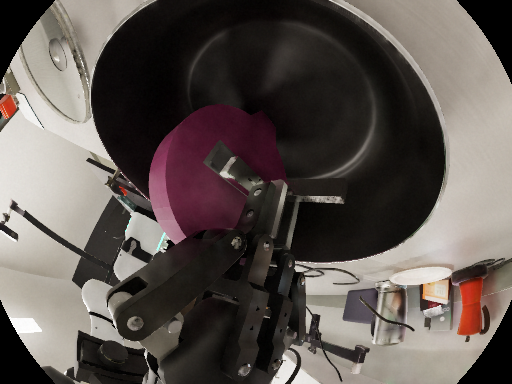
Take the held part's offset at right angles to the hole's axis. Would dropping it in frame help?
No

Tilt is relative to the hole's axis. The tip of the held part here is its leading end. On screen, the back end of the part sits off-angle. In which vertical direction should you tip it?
Up

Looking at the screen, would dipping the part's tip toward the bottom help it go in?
Yes

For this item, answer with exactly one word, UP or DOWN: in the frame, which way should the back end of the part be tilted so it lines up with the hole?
UP

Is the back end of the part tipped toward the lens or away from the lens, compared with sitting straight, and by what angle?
Toward the lens, 5°
